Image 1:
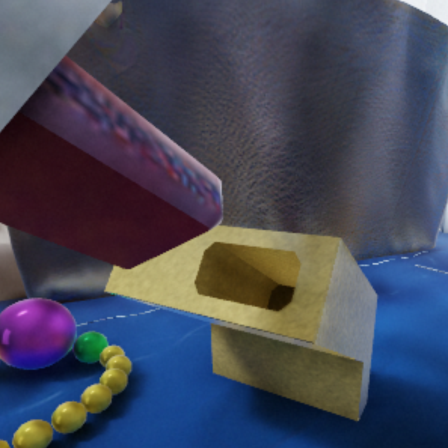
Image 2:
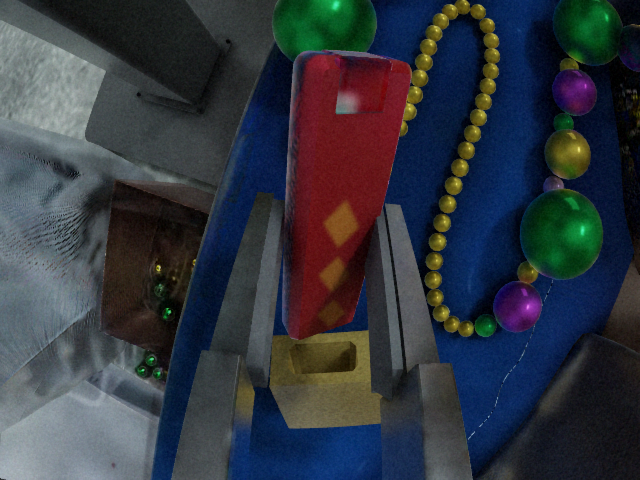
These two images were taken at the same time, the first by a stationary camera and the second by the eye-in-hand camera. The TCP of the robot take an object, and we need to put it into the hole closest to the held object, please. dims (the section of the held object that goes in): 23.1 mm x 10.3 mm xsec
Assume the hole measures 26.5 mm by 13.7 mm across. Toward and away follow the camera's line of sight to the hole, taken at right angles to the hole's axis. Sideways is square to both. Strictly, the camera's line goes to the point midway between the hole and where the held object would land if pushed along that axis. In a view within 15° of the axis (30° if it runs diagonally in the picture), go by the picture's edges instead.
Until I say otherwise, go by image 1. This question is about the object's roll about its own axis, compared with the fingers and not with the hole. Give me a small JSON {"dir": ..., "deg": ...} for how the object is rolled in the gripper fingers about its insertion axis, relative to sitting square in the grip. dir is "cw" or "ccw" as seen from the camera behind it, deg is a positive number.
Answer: {"dir": "ccw", "deg": 27}

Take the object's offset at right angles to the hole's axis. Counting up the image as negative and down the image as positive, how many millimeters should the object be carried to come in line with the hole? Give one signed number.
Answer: +1 mm

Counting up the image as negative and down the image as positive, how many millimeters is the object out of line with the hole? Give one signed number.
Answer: -1 mm

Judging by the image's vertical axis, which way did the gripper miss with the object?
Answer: Up

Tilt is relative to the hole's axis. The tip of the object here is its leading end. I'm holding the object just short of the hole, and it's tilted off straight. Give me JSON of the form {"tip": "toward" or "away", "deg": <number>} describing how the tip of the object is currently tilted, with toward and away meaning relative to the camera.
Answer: {"tip": "toward", "deg": 9}

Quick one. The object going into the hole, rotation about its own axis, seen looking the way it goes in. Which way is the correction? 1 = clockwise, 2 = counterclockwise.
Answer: 1

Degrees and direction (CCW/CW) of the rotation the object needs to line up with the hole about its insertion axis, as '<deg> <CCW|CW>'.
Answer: 25 CW
